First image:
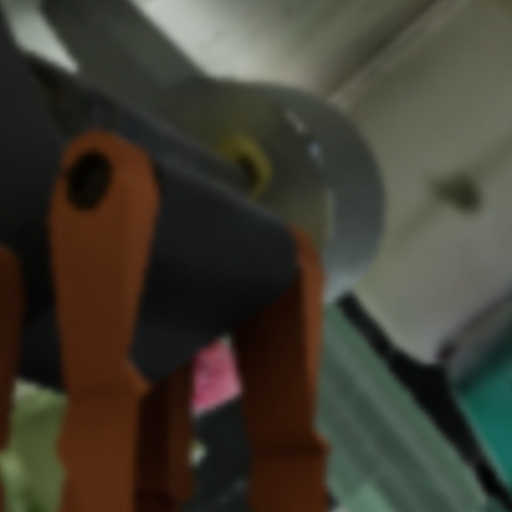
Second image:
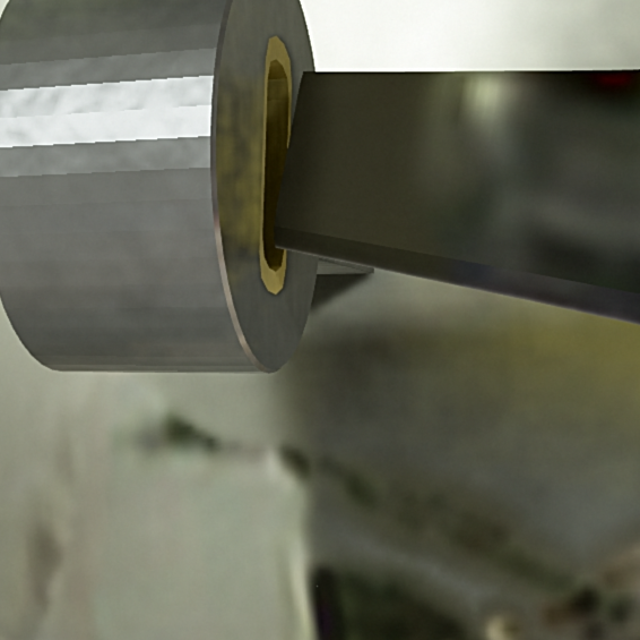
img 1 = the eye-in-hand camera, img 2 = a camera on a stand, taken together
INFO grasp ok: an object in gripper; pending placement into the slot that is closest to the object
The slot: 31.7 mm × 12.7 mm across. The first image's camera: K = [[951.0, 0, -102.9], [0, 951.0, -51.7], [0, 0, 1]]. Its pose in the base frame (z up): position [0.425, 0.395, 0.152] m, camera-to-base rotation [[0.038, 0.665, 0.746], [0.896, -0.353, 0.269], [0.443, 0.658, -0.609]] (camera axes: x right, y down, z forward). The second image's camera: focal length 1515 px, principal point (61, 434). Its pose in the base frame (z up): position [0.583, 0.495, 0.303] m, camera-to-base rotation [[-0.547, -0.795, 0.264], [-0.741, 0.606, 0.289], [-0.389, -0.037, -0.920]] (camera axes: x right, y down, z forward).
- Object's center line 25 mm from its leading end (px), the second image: (458, 176)
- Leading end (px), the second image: (290, 159)
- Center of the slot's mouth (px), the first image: (209, 197)

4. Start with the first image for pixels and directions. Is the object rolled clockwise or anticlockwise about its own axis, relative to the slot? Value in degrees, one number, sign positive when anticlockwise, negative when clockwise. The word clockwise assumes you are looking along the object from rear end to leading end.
-15
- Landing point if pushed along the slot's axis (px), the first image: (206, 199)
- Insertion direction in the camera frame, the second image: [-0.92, -0.02, 0.39]
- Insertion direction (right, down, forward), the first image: [0.72, 0.14, 0.68]
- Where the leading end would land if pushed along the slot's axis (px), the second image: (276, 160)
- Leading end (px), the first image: (202, 199)
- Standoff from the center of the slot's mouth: 2.2 mm
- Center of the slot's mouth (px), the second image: (276, 166)
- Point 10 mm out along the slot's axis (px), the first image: (189, 199)

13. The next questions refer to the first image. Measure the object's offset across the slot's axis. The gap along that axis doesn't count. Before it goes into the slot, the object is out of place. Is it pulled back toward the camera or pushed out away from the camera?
Pushed out

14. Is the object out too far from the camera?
Yes

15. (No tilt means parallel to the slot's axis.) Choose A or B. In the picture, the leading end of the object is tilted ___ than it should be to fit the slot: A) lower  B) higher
A

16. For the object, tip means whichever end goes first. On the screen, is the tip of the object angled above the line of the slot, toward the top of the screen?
No
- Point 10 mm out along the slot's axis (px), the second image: (341, 163)

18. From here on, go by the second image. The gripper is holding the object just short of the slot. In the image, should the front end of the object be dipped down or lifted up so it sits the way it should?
down

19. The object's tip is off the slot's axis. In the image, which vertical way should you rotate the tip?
Down
